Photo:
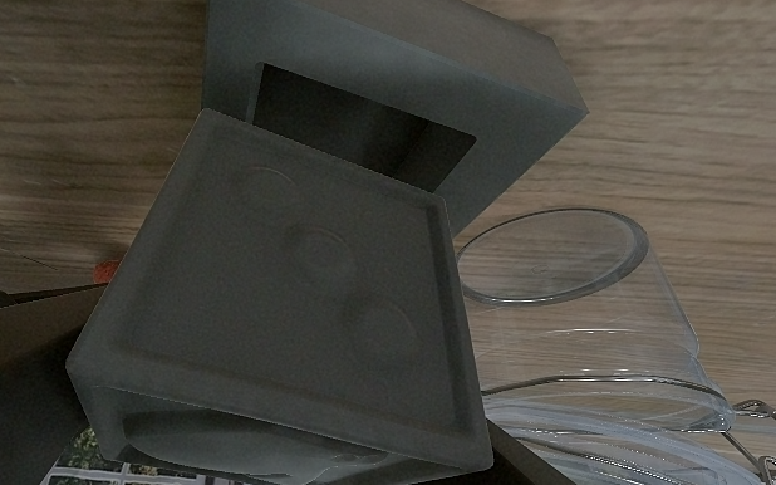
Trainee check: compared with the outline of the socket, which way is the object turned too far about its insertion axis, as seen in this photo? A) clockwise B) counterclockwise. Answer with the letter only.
A

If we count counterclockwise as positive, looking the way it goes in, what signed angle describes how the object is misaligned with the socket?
-3°

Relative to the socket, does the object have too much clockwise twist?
Yes.

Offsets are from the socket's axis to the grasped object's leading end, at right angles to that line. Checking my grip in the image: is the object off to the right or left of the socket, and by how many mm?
Left, 9.2 mm

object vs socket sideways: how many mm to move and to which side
9.2 mm, right

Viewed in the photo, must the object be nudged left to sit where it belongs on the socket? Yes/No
No

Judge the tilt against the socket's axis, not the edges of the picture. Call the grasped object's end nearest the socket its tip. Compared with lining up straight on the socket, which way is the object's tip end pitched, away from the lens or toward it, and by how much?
Away from the lens, 5°

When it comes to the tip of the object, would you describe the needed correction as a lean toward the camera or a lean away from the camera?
Toward

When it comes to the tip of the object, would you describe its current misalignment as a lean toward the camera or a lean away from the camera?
Away
